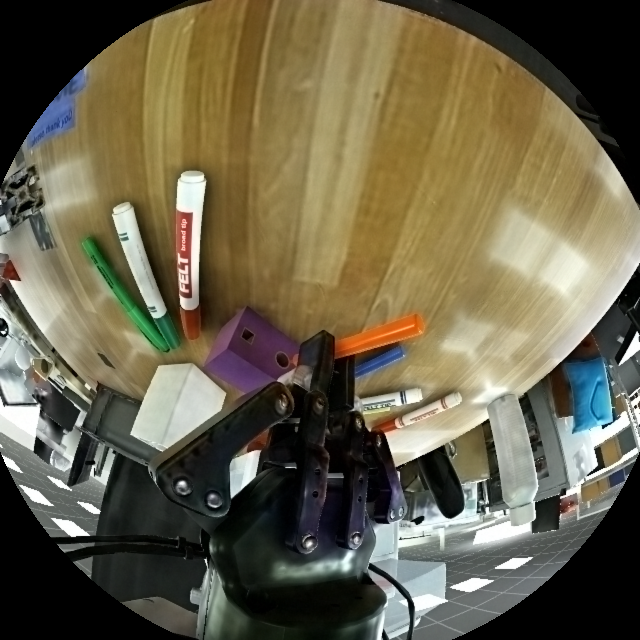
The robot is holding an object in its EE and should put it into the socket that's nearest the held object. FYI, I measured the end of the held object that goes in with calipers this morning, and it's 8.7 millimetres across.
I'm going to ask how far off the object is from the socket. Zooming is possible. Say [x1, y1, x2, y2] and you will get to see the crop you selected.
[240, 300, 340, 400]
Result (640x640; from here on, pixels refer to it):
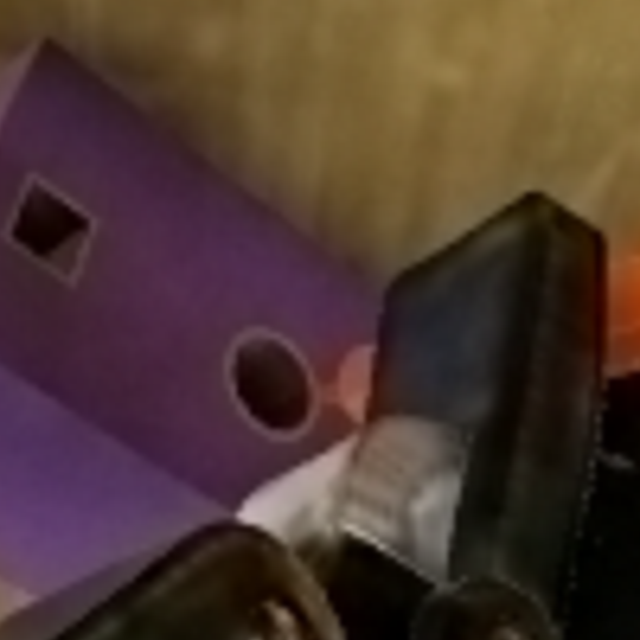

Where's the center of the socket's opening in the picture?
[272, 383]

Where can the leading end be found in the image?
[319, 399]

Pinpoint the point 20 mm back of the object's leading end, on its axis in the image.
[431, 369]

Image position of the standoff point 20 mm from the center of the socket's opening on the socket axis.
[397, 318]

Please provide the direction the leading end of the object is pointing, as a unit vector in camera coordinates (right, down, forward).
[-0.65, 0.29, 0.70]

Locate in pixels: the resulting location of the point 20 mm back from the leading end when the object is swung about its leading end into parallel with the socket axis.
[449, 335]

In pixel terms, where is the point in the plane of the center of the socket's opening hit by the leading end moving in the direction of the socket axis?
[299, 409]

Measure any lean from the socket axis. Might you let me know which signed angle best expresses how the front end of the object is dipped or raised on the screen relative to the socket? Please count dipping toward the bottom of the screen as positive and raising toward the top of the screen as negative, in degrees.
-6°

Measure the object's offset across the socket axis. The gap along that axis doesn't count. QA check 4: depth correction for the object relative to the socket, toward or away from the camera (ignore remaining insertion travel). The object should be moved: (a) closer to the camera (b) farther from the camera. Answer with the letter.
a

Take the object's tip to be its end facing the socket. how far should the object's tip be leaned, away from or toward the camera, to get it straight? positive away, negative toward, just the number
-13°

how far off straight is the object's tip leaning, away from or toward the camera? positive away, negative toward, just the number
+13°
